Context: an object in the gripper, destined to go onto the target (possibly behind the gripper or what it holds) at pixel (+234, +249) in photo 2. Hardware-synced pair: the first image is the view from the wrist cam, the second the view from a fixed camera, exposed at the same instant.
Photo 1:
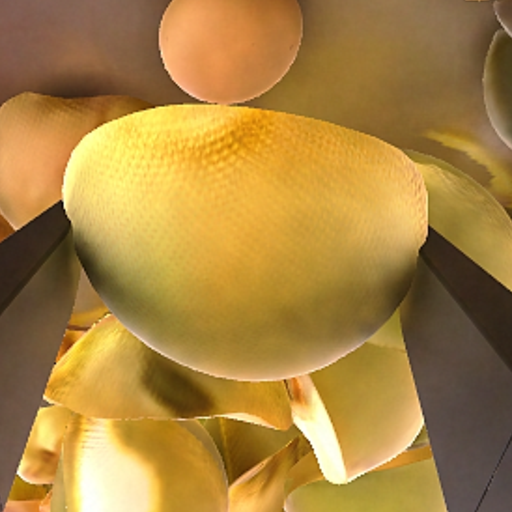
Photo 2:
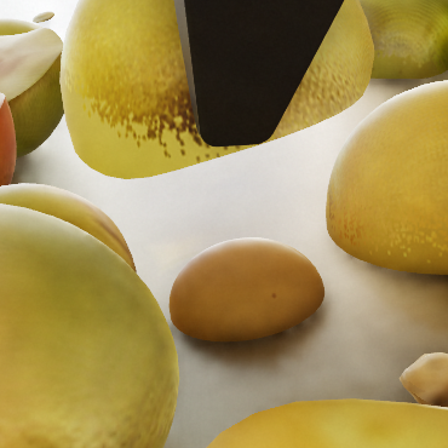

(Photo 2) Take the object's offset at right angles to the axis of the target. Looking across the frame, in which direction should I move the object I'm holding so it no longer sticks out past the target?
To the left.
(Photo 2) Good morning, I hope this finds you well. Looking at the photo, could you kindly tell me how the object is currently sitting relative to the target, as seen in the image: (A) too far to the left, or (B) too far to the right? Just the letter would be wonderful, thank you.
B
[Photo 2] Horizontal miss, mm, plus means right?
3.2 mm
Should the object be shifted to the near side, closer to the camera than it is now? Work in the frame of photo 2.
No
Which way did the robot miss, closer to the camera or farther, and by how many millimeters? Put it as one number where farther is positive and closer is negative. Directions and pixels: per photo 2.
-2.7 mm
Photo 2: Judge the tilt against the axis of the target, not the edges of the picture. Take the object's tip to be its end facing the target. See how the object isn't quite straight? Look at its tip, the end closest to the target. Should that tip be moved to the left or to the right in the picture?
Left
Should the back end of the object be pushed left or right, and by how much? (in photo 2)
Right, 4°
